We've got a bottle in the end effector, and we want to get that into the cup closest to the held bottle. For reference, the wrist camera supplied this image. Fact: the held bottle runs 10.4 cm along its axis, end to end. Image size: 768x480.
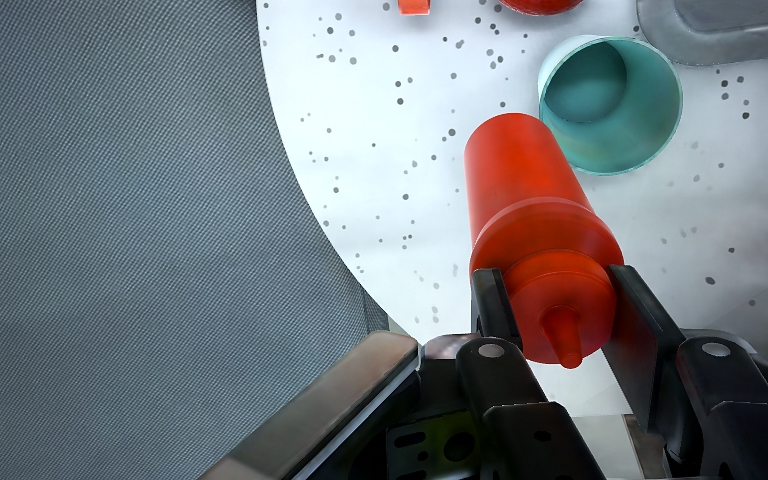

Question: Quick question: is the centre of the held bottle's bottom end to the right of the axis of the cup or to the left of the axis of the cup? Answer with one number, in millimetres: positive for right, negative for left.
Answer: -34.3

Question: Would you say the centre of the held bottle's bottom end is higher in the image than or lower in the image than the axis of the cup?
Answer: Lower

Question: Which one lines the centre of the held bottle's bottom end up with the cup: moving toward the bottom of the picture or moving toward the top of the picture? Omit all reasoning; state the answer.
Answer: Up

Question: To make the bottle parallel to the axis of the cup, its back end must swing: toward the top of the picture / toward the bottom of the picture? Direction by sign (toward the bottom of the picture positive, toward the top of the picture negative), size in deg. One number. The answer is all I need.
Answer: -10

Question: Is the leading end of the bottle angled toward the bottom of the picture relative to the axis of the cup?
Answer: No

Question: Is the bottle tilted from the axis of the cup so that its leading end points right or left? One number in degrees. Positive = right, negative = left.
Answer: -5

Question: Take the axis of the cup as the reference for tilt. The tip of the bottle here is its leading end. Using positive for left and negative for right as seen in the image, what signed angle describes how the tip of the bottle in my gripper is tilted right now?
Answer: 5°

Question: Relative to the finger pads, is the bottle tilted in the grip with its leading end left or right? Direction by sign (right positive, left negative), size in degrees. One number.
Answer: 0
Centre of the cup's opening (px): [610, 108]
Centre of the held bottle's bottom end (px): [509, 155]
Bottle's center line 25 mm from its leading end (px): [519, 189]
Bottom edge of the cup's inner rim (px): [602, 173]
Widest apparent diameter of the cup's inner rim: 141 px
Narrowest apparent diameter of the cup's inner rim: 128 px
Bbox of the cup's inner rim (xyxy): [542, 41, 678, 172]
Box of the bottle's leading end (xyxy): [463, 111, 556, 196]
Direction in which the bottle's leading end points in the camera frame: [0.03, -0.52, 0.86]
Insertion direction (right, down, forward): [0.12, -0.36, 0.93]
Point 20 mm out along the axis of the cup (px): [621, 120]
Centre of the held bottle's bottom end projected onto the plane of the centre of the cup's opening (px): [507, 143]
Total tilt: 11 deg
